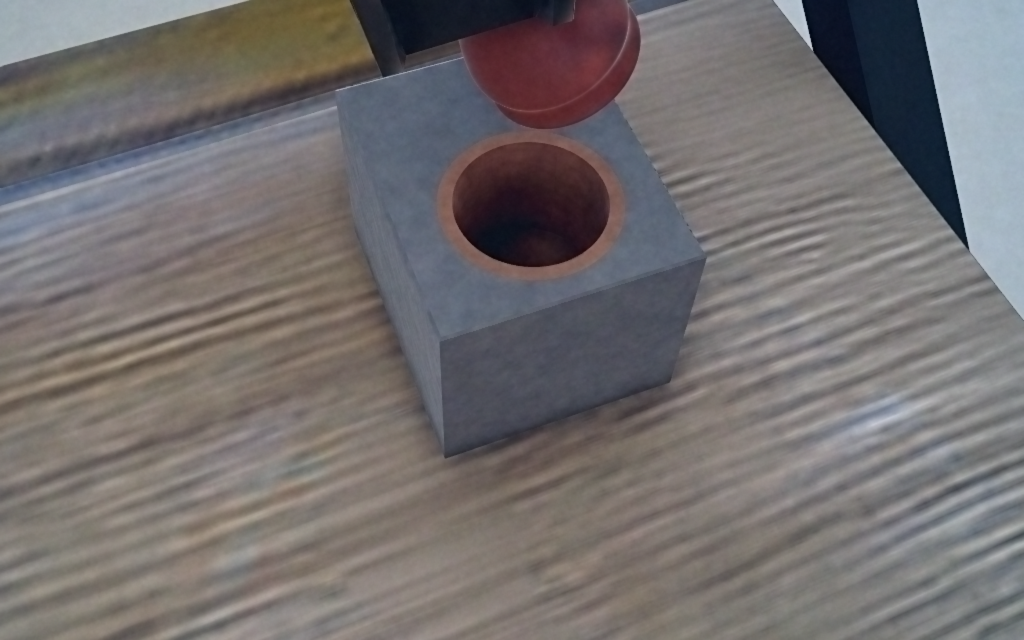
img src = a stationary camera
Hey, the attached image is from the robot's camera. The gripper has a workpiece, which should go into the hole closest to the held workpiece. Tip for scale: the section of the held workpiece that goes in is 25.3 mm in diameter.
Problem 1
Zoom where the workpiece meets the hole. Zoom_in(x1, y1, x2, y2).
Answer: zoom_in(320, 0, 740, 420)
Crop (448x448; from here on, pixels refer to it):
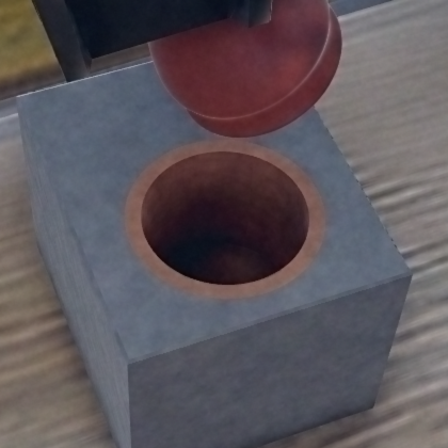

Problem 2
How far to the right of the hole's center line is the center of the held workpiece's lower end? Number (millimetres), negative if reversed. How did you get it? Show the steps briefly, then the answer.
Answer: Leading end at [261, 64], hole at [225, 215]
Gap along the axis ≈ 35.8 mm
Pushed straight in, it lands at [246, 219]
Its miss has a component of 21.7 px to the right
Scale that way ≈ 5.99 px/mm
Offset = 21.7 / 5.99 = 3.6 mm
=> +3.6

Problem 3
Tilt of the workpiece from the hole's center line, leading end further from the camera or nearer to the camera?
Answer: Further

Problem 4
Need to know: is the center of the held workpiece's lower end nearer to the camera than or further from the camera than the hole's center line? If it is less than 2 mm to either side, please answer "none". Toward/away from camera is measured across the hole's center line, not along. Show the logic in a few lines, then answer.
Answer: Leading end at [261, 64], hole at [225, 215]
Gap along the axis ≈ 35.8 mm
Pushed straight in, it lands at [246, 219]
Its miss has a component of 2.4 px nearer to the camera
Scale that way ≈ 4.73 px/mm
Offset = 2.4 / 4.73 = 0.5 mm
=> none

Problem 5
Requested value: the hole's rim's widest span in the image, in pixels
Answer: 168 px

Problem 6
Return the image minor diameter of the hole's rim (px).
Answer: 133 px

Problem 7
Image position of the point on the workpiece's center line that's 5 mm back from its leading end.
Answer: [247, 44]

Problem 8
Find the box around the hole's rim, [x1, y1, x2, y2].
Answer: [141, 152, 309, 284]

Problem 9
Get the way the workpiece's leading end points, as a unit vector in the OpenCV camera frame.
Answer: [0.41, 0.36, 0.84]
